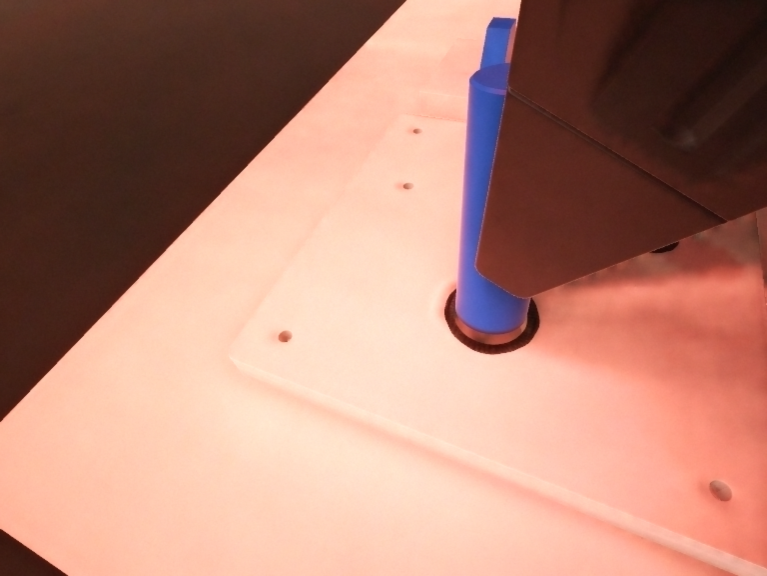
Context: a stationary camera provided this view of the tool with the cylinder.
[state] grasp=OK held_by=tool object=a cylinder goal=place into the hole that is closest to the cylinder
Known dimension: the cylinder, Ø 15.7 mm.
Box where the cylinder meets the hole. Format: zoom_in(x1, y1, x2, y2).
zoom_in(410, 250, 560, 400)
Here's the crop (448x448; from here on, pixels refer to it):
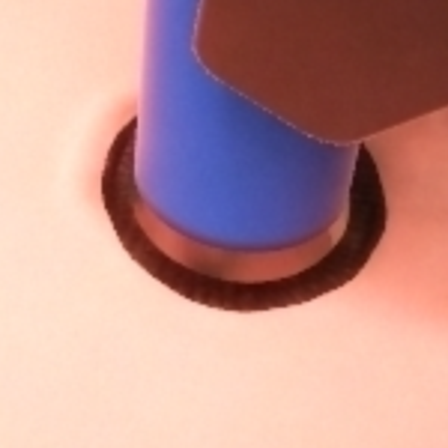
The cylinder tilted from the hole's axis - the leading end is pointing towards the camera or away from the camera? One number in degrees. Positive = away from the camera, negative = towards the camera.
-10
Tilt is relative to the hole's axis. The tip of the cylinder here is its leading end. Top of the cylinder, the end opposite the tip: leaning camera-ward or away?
Away
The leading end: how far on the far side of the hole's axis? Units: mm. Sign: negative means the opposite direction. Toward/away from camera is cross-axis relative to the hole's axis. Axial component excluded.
-2.0
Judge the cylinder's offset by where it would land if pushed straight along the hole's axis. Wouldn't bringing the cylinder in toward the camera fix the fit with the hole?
No
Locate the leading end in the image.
[239, 179]
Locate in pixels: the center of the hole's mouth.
[238, 188]
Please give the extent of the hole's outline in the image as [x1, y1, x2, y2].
[127, 103, 350, 281]
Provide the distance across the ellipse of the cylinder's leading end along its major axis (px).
214 px
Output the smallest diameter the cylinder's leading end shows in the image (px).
144 px
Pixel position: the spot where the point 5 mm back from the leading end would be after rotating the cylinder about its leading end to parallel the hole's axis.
[246, 140]
